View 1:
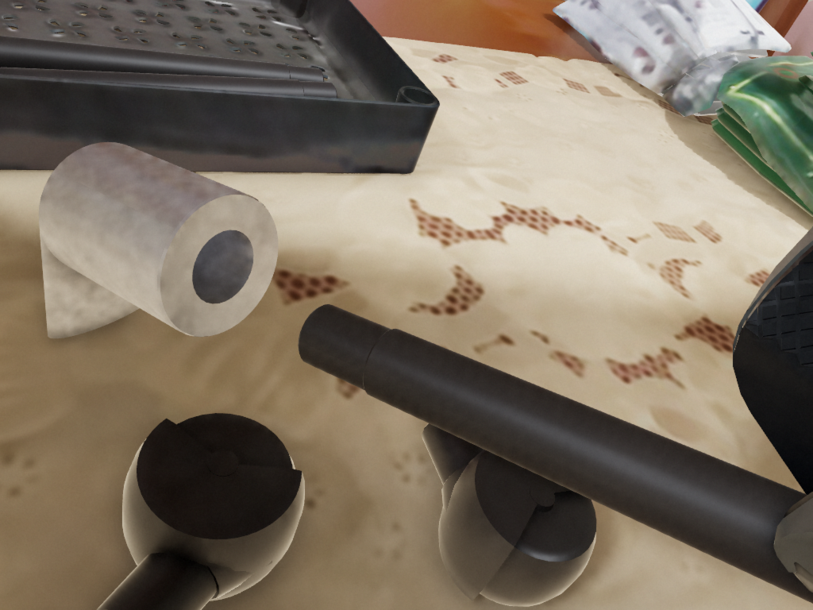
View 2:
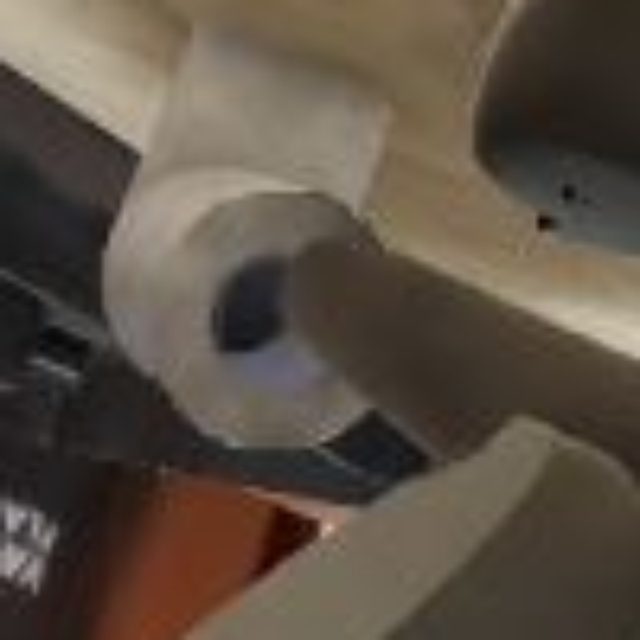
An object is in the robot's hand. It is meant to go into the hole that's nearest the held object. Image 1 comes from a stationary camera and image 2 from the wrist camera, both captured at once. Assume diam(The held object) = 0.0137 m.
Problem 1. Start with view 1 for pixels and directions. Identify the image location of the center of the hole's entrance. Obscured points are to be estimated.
(224, 267)
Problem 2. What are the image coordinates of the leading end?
(317, 333)
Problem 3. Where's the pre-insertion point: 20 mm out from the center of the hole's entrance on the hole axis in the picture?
(292, 300)
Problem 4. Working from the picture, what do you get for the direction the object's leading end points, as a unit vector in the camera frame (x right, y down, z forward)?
[-0.84, -0.32, 0.45]
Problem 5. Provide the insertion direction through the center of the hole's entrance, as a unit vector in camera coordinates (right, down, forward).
[-0.81, -0.36, 0.47]
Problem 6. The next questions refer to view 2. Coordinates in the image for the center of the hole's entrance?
(277, 320)
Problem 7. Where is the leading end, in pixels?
(337, 294)
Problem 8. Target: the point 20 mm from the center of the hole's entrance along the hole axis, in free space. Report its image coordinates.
(316, 344)
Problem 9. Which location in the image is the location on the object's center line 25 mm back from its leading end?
(386, 325)
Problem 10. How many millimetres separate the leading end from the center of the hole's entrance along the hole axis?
25.3 mm
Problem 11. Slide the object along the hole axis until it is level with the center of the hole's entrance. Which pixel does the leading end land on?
(286, 269)
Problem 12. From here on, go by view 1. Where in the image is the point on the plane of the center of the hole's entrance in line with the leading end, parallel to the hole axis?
(231, 289)
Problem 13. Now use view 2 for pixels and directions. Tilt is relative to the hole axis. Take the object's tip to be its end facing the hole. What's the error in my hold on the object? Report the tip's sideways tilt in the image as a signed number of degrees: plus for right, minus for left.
3°
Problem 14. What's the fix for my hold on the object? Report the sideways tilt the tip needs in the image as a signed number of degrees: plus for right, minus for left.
-3°
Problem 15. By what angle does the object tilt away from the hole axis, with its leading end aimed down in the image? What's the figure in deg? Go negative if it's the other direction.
0
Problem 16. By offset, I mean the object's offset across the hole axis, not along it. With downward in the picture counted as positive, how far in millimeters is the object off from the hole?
-6.2 mm
